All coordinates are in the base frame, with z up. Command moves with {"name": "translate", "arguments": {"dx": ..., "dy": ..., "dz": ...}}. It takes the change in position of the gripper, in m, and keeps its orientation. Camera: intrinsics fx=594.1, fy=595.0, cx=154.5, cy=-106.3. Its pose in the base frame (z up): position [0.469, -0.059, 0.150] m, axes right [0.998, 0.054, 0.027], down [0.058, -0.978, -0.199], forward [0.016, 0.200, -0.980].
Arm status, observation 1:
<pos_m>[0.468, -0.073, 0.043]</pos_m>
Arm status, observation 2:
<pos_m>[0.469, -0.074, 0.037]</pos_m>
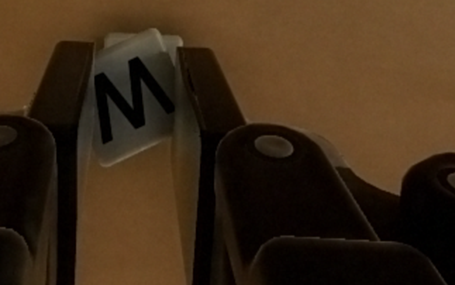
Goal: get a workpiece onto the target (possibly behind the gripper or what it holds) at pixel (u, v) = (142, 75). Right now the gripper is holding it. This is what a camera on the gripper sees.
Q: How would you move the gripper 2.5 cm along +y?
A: {"name": "translate", "arguments": {"dx": 0.000, "dy": 0.025, "dz": 0.000}}
